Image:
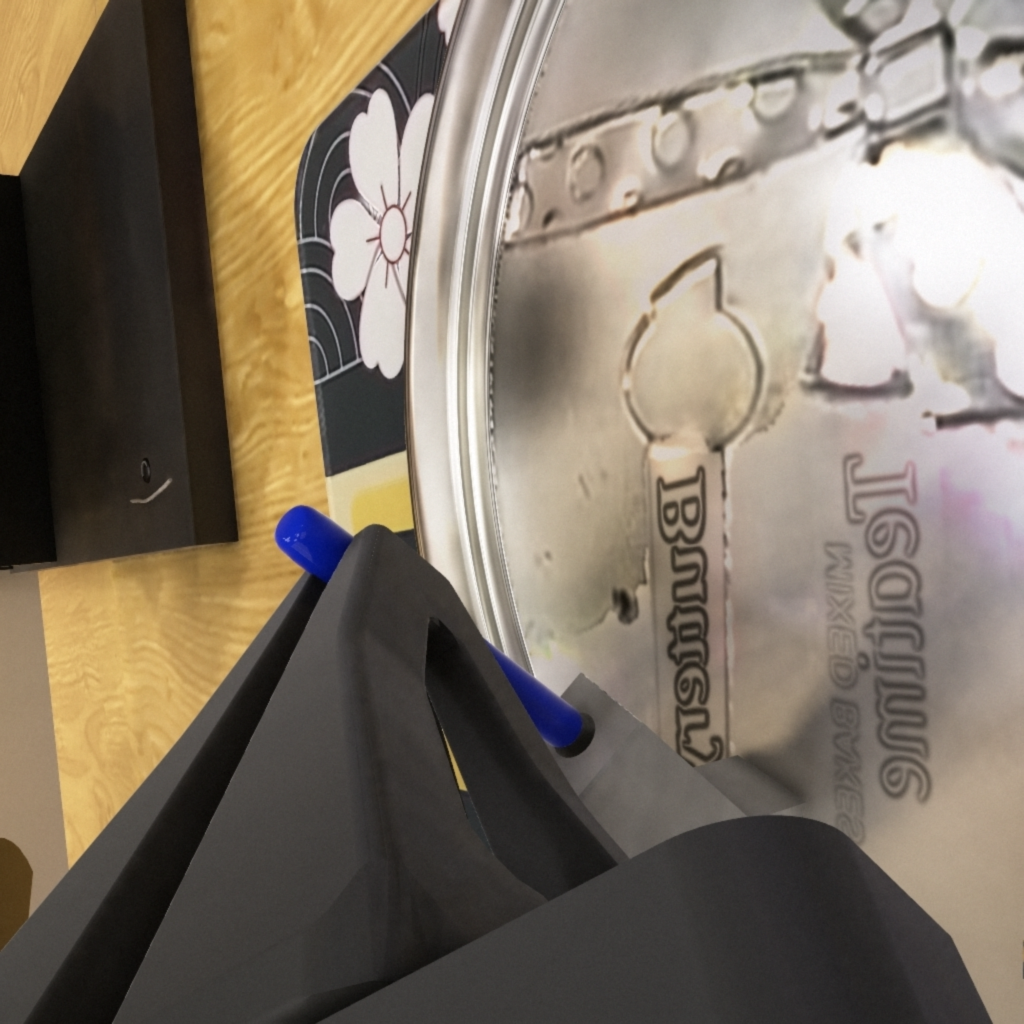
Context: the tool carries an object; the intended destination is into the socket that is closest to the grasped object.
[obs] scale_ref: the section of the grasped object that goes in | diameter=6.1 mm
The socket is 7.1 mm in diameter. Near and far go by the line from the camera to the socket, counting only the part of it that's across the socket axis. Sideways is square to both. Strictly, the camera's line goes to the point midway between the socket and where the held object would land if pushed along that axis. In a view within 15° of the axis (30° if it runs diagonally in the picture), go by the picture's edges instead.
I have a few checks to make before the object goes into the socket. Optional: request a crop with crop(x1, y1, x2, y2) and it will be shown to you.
crop(460, 660, 600, 800)
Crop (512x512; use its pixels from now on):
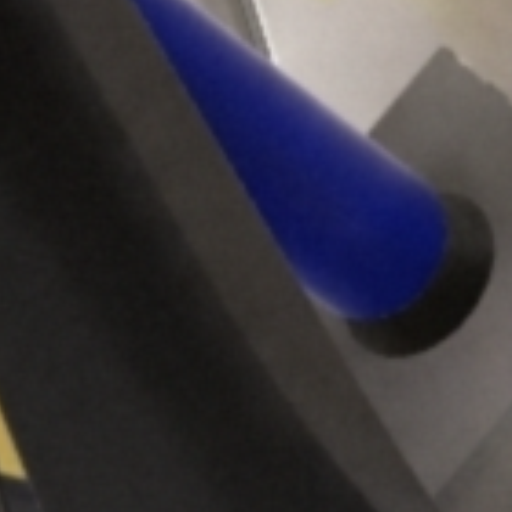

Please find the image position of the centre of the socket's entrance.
(418, 274)

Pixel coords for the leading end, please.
(385, 250)

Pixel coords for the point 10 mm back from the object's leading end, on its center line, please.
(239, 141)

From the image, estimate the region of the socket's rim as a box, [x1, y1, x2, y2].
[343, 193, 494, 357]

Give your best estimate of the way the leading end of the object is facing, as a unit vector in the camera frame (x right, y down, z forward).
[0.58, 0.53, 0.62]

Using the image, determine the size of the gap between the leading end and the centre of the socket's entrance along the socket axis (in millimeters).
1.8

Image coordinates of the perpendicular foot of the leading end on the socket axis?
(392, 252)

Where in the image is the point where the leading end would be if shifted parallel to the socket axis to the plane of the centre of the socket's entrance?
(411, 272)

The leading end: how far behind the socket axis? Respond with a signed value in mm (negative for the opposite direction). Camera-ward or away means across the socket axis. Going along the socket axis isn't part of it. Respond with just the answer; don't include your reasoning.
0.3

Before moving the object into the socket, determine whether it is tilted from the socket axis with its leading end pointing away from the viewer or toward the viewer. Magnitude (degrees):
3° away

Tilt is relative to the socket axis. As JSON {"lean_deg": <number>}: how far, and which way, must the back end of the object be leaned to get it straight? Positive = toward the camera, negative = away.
{"lean_deg": -3}

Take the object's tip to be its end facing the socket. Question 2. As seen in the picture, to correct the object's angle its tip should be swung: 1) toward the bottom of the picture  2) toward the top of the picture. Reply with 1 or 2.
1

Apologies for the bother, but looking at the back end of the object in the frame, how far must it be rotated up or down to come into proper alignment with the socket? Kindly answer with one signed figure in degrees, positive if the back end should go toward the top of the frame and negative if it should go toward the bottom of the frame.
+2°
